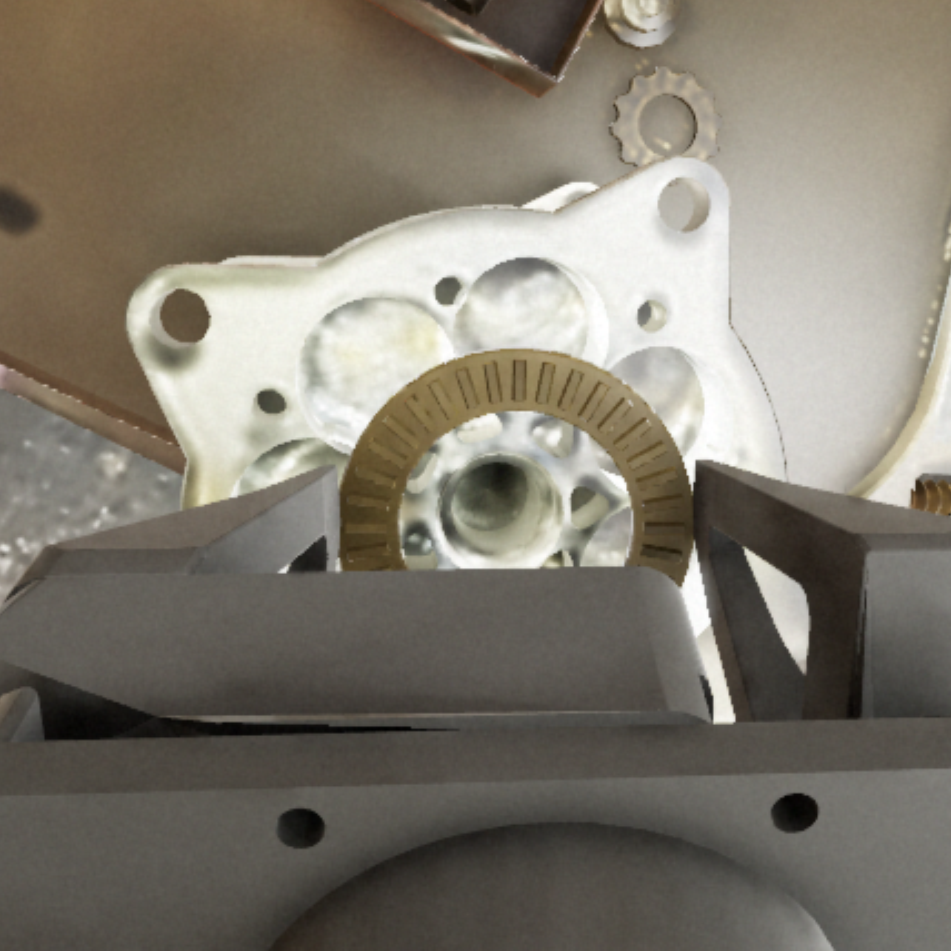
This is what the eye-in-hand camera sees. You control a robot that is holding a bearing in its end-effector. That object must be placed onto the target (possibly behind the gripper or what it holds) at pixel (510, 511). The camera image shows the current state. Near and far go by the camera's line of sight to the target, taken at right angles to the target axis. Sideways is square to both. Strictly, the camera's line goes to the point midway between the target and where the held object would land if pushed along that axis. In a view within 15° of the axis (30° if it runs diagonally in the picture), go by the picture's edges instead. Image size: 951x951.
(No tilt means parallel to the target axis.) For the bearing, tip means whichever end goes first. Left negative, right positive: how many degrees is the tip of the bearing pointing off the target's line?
9°

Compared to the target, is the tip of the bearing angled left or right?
Right.

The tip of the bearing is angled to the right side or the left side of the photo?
It is angled to the right side.
